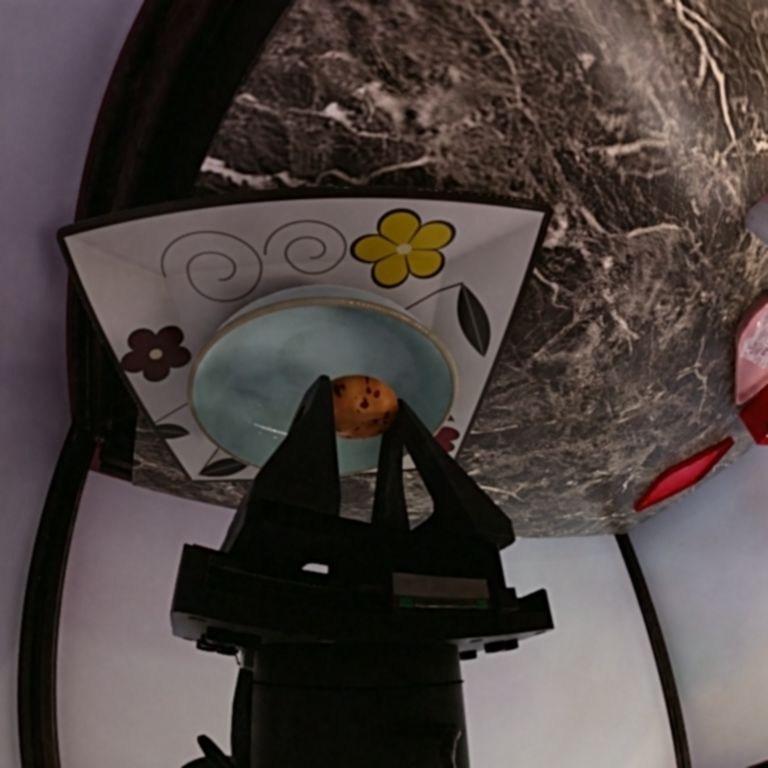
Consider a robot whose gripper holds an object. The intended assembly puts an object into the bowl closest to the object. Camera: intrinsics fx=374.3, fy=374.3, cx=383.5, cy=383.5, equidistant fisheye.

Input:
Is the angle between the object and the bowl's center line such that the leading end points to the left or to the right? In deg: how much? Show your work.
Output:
Leading end at (355, 403)
10 mm back along its center line: (355, 420)
If it were straight, that would be at (358, 422)
The difference has a component of 2.4 px to the left
At about 2.41 px/mm, that's 2.4 / 2.41 = 1.0 mm
Its tail end leans asin(1.0 / 10) = 6° that way, so its leading end points to the right
So: right, 6 deg
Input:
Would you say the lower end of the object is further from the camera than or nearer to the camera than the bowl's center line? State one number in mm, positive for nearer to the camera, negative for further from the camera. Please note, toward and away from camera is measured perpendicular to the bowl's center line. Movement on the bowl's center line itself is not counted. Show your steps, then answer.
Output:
Leading end at (355, 403), bowl at (323, 414)
Gap along the axis ≈ 2.2 mm
Pushed straight in, it lands at (355, 399)
Its miss has a component of 12.1 px nearer to the camera
Scale that way ≈ 1.41 px/mm
Offset = 12.1 / 1.41 = 8.6 mm
So: 8.6
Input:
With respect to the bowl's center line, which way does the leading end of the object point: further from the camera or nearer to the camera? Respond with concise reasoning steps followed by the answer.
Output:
If it were straight, the object would be seen about 51° from end-on
It's seen about 46° from end-on
Its tail end leans 51 - 46 = 5° nearer to the camera, so its leading end points further from the camera
So: further
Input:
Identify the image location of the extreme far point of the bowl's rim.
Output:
(332, 475)
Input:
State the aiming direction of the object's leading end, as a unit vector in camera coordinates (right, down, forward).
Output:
[-0.04, -0.68, 0.73]
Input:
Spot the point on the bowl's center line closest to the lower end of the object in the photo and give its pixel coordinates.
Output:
(323, 417)
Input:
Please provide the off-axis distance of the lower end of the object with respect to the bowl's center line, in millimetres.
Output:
17.1 mm
